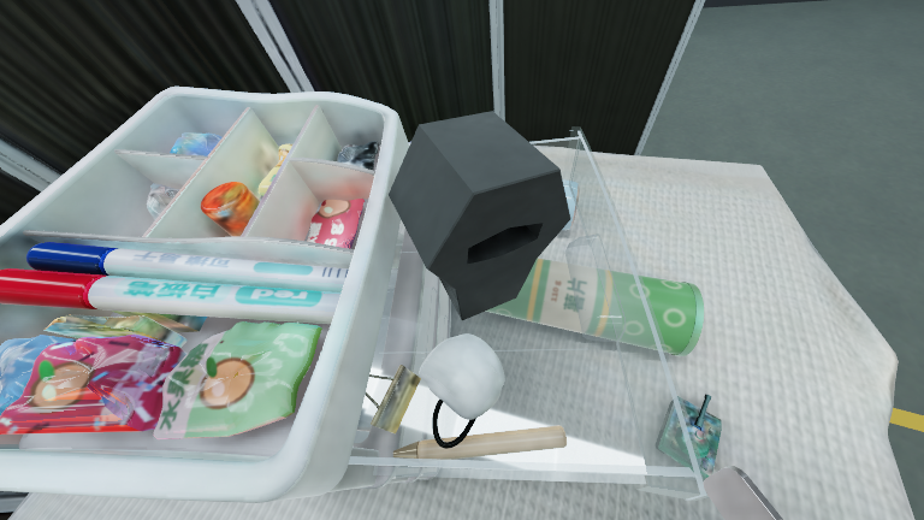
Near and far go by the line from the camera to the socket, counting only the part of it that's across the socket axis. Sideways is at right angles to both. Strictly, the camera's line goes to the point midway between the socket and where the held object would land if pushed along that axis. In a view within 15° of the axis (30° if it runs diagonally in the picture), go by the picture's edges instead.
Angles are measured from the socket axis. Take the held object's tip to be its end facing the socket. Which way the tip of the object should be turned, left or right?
It should be turned to the left.
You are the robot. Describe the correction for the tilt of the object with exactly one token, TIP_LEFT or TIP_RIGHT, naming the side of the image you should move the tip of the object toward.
TIP_LEFT
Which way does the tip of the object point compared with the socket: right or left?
Right
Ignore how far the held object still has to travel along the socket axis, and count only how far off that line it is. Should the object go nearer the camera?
No
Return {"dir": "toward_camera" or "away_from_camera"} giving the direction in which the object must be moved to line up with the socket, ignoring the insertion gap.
{"dir": "away_from_camera"}
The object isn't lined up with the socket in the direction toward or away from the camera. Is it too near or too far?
Too near
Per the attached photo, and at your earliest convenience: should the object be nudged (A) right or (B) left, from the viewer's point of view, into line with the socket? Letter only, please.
B
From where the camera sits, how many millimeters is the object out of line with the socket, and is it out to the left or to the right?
7 mm, to the right
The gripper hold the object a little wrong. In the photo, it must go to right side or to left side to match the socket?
Left side
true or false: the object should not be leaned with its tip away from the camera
true
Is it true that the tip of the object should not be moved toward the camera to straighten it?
No
